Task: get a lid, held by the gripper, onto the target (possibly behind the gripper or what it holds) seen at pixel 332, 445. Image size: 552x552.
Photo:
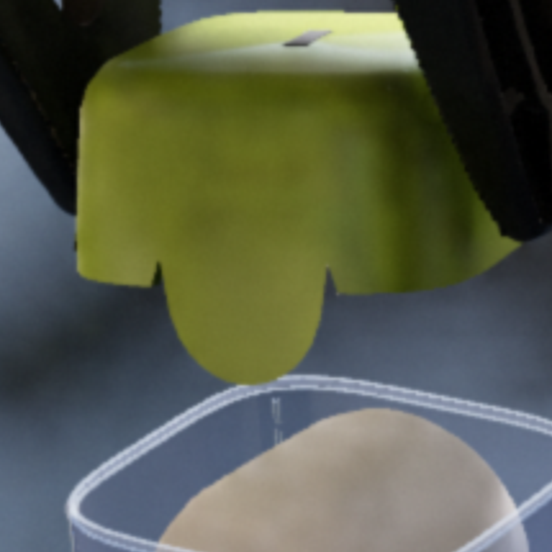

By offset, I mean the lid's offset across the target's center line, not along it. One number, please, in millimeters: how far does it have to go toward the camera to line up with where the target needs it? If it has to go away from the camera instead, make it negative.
-2.3 mm
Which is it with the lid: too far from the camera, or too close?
Too close to the camera, 2.3 mm.
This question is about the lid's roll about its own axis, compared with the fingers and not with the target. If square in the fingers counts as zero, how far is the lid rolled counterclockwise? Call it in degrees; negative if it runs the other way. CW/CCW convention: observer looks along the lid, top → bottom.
15
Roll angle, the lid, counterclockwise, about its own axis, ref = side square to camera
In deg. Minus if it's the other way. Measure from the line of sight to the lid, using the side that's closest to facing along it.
-18
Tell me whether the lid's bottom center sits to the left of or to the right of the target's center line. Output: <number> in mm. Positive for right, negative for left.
-0.9
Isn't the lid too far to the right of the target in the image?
No
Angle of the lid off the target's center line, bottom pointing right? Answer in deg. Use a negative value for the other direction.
-1
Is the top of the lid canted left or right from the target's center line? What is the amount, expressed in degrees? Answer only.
right, 1 degree
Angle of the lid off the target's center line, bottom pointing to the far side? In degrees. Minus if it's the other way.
-9
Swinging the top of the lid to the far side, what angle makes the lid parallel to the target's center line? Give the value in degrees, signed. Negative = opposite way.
-9
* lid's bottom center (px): (317, 333)
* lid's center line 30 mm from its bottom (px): (308, 45)
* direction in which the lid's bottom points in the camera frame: [0.03, 0.98, 0.21]
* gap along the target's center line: 13.6 mm
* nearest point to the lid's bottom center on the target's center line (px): (325, 324)
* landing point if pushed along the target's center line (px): (324, 455)
